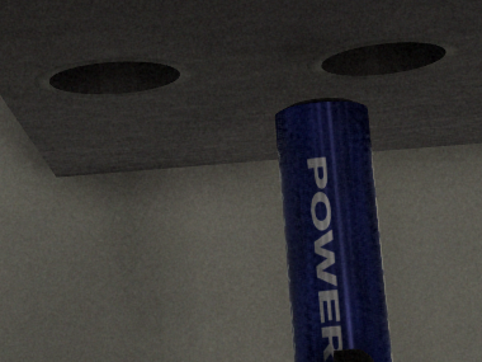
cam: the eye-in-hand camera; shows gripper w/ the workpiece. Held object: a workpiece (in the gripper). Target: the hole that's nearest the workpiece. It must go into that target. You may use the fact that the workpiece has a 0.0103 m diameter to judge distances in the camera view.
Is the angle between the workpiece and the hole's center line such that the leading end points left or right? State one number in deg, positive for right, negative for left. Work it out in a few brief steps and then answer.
Leading end at [320, 105]
20 mm back along its center line: [337, 289]
If it were straight, that would be at [339, 289]
The difference has a component of 2.1 px left
At about 9.42 px/mm, that's 2.1 / 9.42 = 0.2 mm
Its tail end leans asin(0.2 / 20) = 1° that way, so its leading end points right
Answer: 1
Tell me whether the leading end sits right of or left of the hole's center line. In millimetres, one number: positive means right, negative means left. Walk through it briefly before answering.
Leading end at [320, 105], hole at [383, 59]
Gap along the axis ≈ 6.3 mm
Pushed straight in, it lands at [315, 51]
Its miss has a component of 66.9 px left
Scale that way ≈ 8.7 px/mm
Offset = 66.9 / 8.7 = 7.7 mm
Answer: -7.7
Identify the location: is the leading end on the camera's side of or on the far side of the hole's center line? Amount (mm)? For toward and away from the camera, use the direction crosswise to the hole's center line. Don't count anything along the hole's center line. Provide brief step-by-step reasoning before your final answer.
Leading end at [320, 105], hole at [383, 59]
Gap along the axis ≈ 6.3 mm
Pushed straight in, it lands at [315, 51]
Its miss has a component of 16.0 px towards the camera
Scale that way ≈ 2.17 px/mm
Offset = 16.0 / 2.17 = 7.4 mm
Answer: camera's side, 7.4 mm
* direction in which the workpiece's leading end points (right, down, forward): [-0.09, -0.96, 0.27]
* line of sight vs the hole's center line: 76°
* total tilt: 1°
